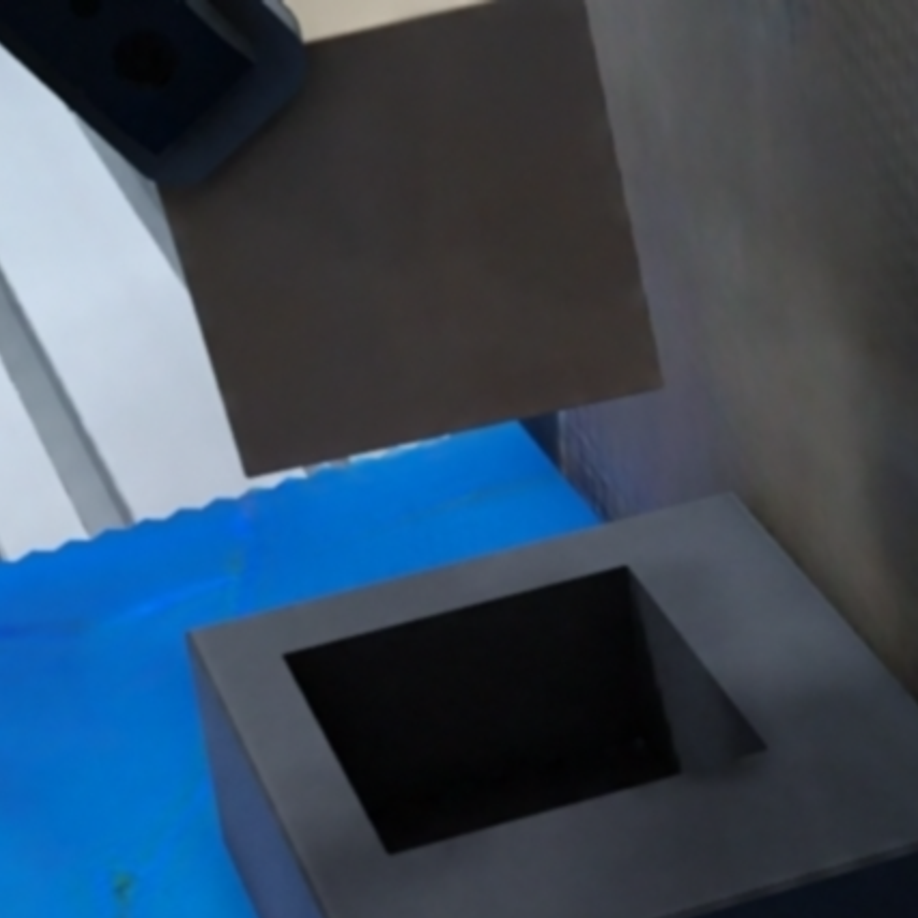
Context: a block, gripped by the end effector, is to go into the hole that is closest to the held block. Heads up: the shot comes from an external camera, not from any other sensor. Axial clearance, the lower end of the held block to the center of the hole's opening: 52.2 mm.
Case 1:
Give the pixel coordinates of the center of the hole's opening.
x=515, y=700
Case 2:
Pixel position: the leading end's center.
x=445, y=341
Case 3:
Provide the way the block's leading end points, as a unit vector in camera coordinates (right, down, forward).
[0.20, 0.81, 0.54]
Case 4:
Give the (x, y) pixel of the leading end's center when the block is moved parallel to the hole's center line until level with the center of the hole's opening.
x=488, y=701
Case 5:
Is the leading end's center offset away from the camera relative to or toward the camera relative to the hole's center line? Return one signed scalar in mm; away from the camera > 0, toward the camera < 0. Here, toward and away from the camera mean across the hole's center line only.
0.4
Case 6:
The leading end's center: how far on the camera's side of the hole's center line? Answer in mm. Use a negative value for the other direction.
-0.4
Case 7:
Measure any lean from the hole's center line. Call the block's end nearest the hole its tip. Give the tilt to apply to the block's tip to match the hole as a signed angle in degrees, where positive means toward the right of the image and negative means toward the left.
-7°
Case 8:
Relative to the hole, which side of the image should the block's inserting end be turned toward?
Left
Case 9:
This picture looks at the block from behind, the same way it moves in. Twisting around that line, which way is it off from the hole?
Clockwise.
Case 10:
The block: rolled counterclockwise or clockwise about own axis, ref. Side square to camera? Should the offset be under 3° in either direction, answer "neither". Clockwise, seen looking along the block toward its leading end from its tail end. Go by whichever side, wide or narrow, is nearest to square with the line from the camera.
clockwise
